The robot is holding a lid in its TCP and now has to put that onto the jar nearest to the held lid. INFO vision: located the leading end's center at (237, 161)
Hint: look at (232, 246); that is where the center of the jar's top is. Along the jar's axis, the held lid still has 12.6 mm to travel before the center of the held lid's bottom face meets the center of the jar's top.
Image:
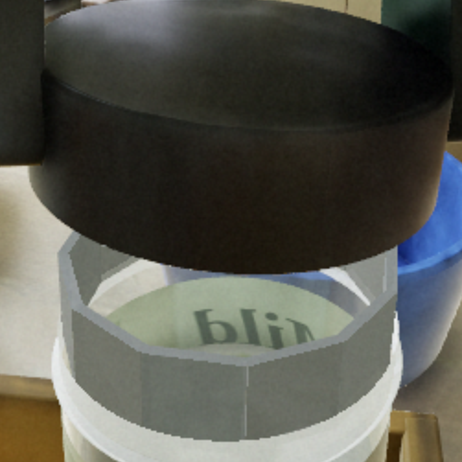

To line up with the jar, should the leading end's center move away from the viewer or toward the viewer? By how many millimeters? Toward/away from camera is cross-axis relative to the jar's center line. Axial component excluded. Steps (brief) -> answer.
Leading end at (237, 161), jar at (232, 246)
Gap along the axis ≈ 12.6 mm
Pushed straight on, it lands at (234, 245)
Its miss has a component of 1.1 px away from the viewer
Scale that way ≈ 4.22 px/mm
Offset = 1.1 / 4.22 = 0.3 mm
Answer: toward, 0.3 mm
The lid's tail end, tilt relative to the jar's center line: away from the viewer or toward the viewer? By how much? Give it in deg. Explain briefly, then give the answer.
If it were straight, the lid would be seen about 62° from end-on
It's seen about 64° from end-on
Its tail end leans 64 - 62 = 2° away from the viewer, so its leading end points toward the viewer
Answer: away, 2°
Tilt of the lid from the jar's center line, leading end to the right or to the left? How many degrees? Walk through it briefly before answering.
Leading end at (237, 161)
10 mm back along its center line: (243, 89)
If it were straight, that would be at (239, 90)
The difference has a component of 4.2 px to the right
At about 7.99 px/mm, that's 4.2 / 7.99 = 0.5 mm
Its tail end leans asin(0.5 / 10) = 3° that way, so its leading end points to the left
Answer: left, 3°
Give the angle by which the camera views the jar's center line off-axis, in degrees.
56°
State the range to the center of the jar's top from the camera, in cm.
11.1 cm
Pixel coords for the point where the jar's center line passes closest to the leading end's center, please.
(234, 162)
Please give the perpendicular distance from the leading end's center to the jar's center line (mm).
0.4 mm
